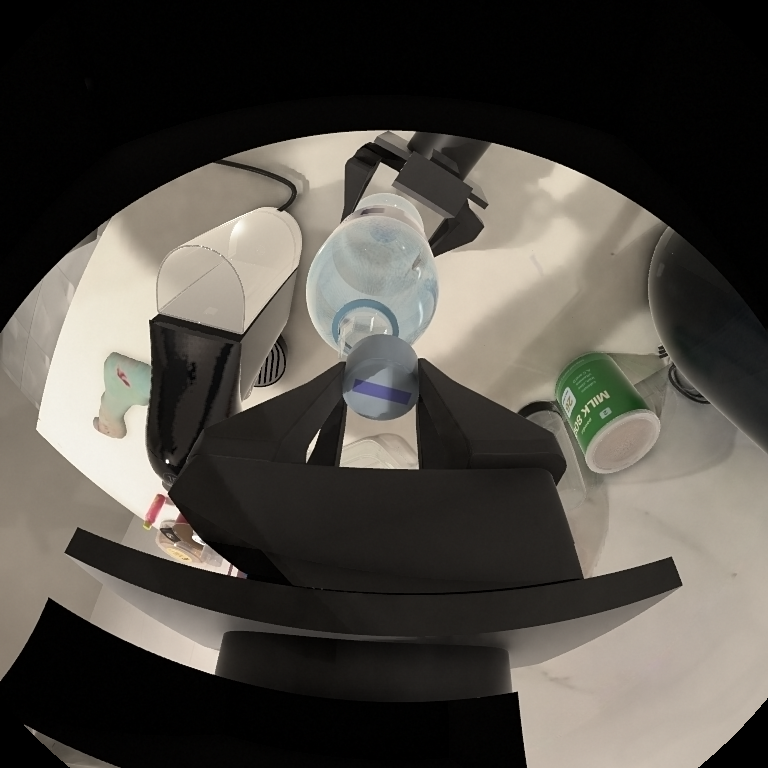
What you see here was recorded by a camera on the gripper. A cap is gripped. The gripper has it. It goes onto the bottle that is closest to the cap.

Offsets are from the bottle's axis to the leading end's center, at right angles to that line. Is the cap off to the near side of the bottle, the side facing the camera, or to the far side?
near
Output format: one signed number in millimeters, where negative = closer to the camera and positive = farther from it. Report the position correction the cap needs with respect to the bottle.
5
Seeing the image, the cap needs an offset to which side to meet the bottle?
The left
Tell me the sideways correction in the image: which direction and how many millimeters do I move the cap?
Left, 9 mm
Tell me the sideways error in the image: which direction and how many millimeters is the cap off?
Right, 9 mm
